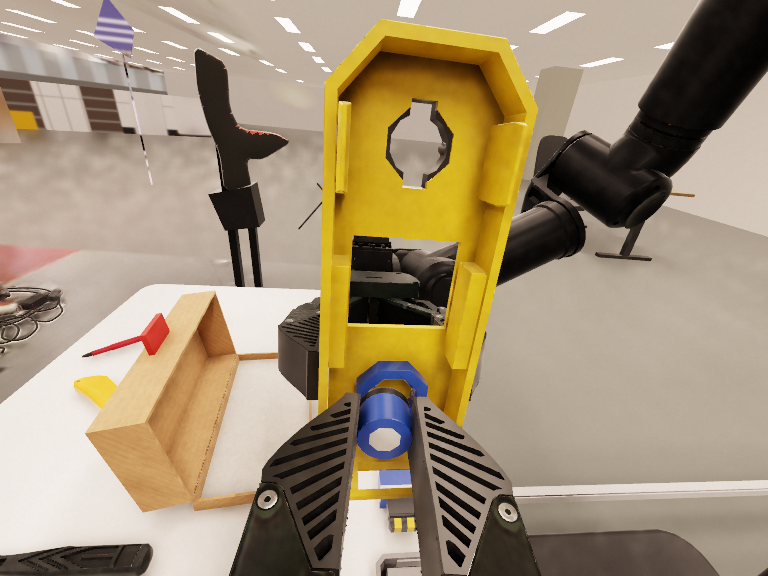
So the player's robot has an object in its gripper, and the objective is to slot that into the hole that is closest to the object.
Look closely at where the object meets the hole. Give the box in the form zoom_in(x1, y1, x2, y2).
zoom_in(290, 290, 480, 480)
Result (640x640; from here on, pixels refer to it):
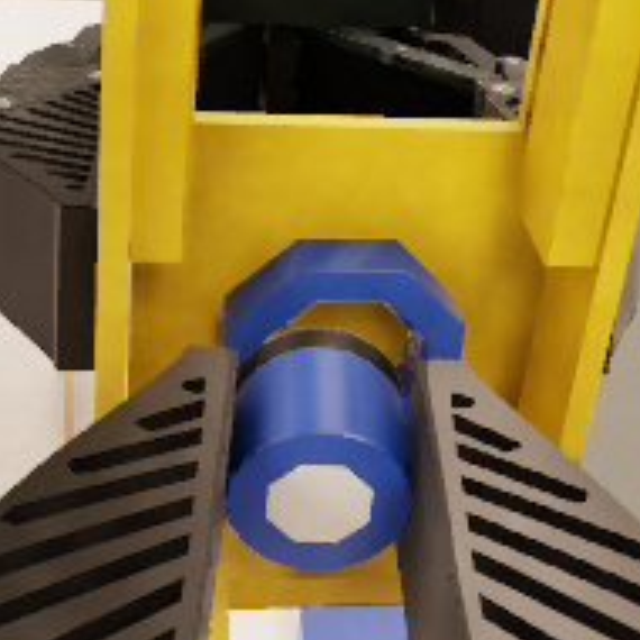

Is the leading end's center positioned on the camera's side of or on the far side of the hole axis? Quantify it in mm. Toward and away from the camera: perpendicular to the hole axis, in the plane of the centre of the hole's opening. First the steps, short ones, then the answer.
Leading end at (316, 383), hole at (342, 370)
Gap along the axis ≈ 15.7 mm
Pushed straight in, it lands at (304, 306)
Its miss has a component of 69.6 px towards the camera
Scale that way ≈ 5.38 px/mm
Offset = 69.6 / 5.38 = 12.9 mm
Answer: 12.9 mm to the camera's side

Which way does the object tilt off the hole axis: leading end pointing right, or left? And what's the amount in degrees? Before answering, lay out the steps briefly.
Leading end at (316, 383)
10 mm back along its center line: (317, 441)
If it were straight, that would be at (325, 440)
The difference has a component of 7.9 px left
At about 8.1 px/mm, that's 7.9 / 8.1 = 1.0 mm
Its tail end leans asin(1.0 / 10) = 6° that way, so its leading end points right
Answer: 6° right
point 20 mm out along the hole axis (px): (362, 474)
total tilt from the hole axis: 6°
